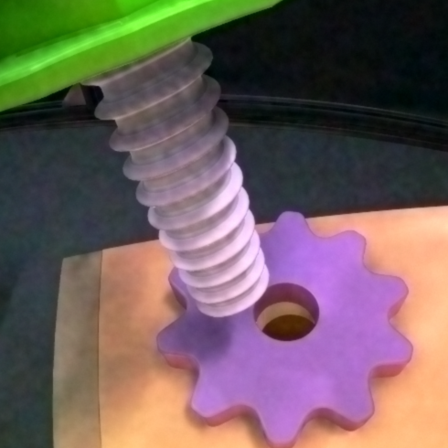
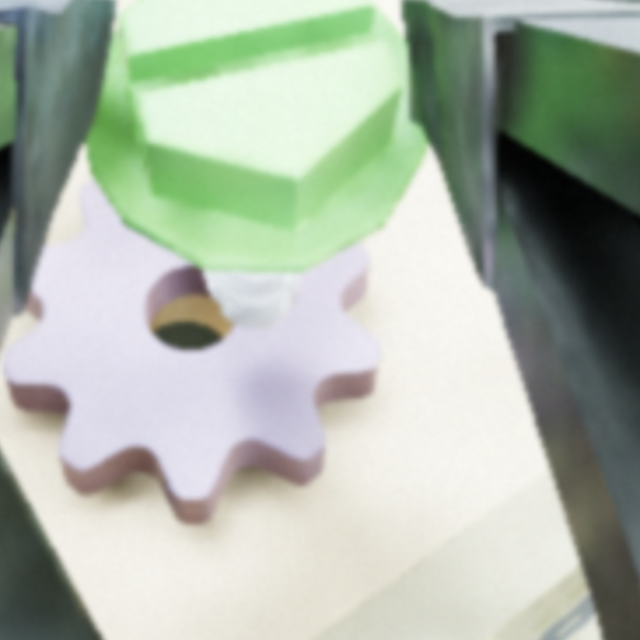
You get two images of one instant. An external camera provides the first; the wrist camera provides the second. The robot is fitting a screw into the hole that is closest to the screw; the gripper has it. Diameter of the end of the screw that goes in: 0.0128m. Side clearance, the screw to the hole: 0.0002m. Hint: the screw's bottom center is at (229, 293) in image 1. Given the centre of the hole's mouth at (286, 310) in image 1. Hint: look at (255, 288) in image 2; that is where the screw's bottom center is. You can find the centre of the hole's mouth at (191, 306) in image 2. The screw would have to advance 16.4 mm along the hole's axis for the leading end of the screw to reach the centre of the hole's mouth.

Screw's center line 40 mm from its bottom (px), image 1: (137, 65)
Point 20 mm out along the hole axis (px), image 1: (289, 252)
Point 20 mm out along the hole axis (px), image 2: (186, 228)
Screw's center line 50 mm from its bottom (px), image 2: (262, 100)
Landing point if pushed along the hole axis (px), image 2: (255, 350)
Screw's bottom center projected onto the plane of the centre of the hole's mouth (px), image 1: (237, 335)
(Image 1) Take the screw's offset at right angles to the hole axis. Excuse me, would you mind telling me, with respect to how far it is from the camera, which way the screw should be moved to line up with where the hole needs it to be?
Farther from the camera
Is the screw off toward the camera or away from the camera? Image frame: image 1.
toward the camera
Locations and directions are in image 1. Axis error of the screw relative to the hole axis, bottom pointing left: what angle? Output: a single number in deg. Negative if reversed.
-8
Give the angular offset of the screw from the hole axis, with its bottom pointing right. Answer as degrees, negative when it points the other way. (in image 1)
8
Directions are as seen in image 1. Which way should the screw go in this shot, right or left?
It should go right.
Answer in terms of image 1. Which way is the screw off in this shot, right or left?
It's off to the left.
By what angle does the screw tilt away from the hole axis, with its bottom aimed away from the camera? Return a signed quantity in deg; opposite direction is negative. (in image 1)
-4
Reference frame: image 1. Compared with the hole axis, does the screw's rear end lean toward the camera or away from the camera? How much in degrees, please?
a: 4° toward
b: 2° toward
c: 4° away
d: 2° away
c
